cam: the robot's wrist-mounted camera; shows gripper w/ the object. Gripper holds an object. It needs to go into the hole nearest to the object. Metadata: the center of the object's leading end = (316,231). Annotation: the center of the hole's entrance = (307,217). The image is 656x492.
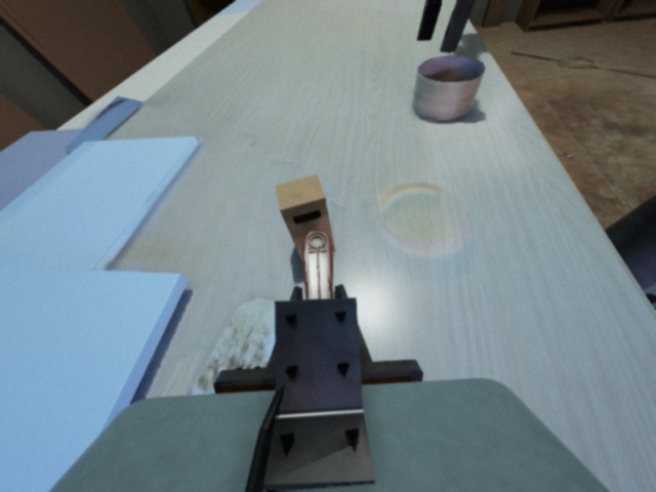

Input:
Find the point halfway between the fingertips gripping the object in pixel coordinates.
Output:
(319,302)

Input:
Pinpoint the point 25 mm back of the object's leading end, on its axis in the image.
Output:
(317,253)

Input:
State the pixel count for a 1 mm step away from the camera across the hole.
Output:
0.7

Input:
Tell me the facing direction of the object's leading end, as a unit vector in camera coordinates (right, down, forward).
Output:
[-0.06, -0.86, 0.50]

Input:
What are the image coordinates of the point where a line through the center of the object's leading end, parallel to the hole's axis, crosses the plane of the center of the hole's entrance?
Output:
(312,216)

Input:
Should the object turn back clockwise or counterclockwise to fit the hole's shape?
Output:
counterclockwise

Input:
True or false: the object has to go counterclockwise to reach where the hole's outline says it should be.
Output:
True.

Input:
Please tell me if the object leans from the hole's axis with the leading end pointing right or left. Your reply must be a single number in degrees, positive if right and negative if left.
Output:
11

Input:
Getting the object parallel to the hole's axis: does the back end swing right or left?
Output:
Right

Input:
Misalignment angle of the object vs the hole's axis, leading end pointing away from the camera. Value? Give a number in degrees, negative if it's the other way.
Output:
-4

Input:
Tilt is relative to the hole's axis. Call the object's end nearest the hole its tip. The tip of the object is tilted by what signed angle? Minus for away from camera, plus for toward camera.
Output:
+4°
